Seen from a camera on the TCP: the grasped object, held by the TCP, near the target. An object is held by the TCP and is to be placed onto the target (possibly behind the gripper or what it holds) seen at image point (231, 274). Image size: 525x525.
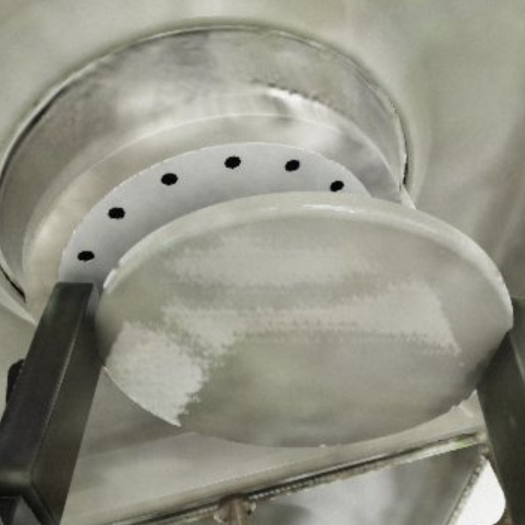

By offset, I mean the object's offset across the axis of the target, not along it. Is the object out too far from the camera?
Yes
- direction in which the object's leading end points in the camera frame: [-0.02, -0.65, 0.76]
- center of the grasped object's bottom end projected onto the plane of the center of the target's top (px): (286, 281)
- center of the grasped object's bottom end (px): (304, 335)
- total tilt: 15°
